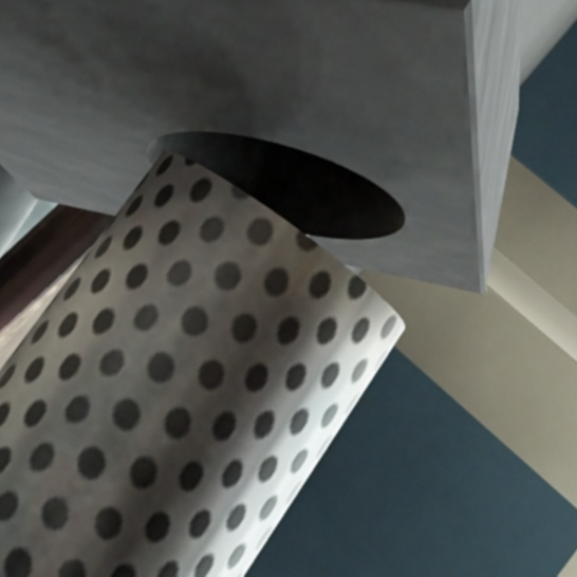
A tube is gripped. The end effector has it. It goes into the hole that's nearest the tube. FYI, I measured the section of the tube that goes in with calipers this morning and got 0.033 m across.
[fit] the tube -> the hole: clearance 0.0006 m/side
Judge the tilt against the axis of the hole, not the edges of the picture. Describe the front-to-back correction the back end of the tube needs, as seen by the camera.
Leaning toward the camera
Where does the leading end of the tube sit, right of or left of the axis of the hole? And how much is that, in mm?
right, 2.3 mm
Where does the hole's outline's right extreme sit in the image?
(403, 226)
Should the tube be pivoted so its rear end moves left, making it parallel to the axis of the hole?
no
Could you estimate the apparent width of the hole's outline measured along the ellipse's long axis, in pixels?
268 px
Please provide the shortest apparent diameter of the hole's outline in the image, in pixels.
82 px
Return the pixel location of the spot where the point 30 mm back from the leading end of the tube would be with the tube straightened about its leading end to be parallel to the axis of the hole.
(204, 521)
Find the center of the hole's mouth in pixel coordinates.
(274, 189)
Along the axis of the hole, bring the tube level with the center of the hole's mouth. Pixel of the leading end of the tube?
(303, 156)
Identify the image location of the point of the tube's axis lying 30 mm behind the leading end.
(116, 473)
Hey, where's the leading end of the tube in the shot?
(280, 240)
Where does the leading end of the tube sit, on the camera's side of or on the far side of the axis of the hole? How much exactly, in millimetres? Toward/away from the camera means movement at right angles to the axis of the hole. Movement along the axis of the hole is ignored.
camera's side, 15.1 mm
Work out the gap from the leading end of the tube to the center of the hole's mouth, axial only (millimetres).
10.3 mm
